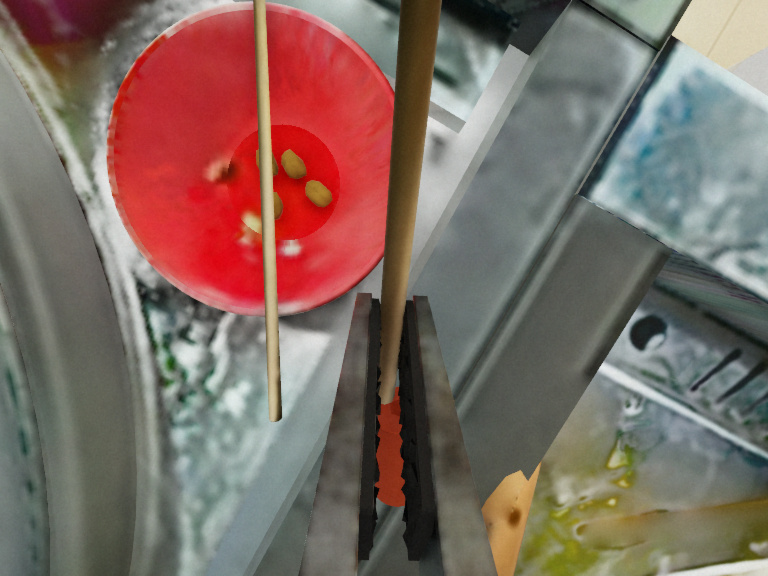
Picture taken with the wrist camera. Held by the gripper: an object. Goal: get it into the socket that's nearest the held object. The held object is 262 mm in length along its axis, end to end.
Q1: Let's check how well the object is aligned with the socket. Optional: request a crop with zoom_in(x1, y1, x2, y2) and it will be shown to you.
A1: zoom_in(290, 270, 480, 460)
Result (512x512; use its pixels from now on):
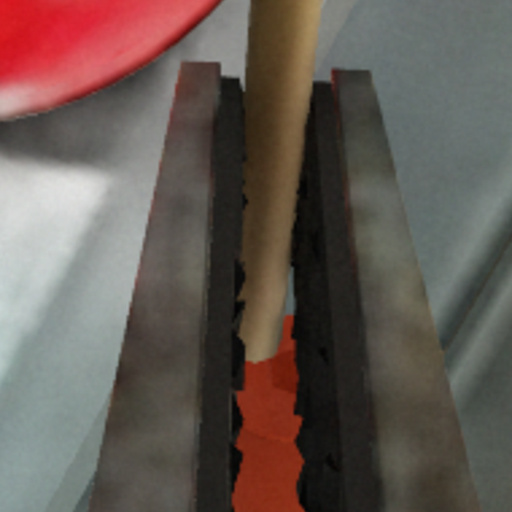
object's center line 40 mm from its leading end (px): [276, 105]

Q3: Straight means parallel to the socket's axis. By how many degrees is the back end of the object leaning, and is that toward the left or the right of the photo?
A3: 3°, toward the right.

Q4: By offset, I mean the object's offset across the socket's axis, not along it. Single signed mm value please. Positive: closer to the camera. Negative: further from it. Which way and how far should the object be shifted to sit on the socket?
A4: -6.7

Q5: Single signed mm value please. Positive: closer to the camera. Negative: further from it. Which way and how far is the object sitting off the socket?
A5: 6.7
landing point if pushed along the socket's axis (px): [253, 409]

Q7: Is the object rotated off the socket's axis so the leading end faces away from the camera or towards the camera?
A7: away

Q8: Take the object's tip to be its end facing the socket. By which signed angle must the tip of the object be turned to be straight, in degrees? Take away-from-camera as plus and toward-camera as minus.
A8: -11°
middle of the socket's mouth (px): [292, 371]
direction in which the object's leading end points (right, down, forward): [-0.05, 0.79, 0.61]
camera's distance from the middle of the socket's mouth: 13.1 cm
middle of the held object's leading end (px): [254, 344]

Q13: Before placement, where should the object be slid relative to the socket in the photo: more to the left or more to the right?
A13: It should be slid more to the right.
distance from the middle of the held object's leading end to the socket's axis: 8.5 mm
